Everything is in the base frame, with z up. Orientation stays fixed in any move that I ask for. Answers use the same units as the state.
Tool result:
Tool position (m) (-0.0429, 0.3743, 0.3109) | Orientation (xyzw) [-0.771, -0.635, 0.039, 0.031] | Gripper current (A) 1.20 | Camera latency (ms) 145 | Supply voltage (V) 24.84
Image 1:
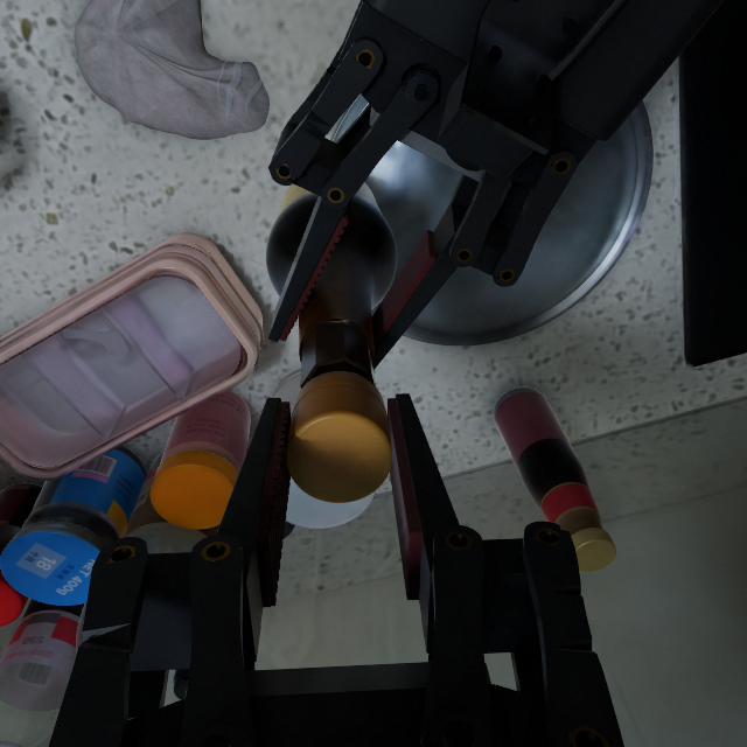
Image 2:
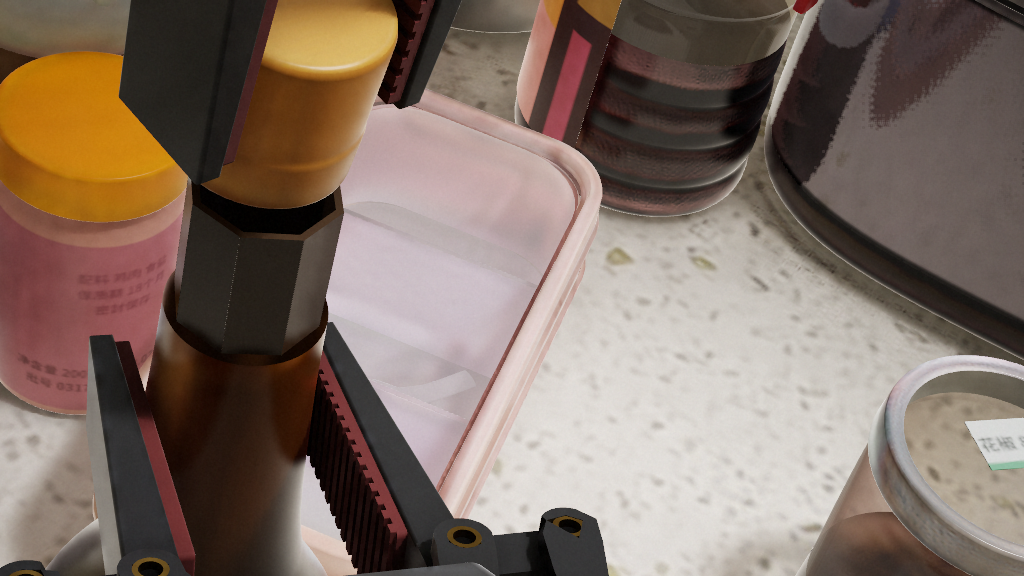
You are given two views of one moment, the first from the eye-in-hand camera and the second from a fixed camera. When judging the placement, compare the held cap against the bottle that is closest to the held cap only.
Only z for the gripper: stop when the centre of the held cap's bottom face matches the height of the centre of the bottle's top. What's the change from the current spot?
(0.0000, 0.0000, -0.0074)
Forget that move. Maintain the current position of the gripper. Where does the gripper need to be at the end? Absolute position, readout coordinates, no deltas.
(-0.0429, 0.3743, 0.3109)
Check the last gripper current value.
1.20 A
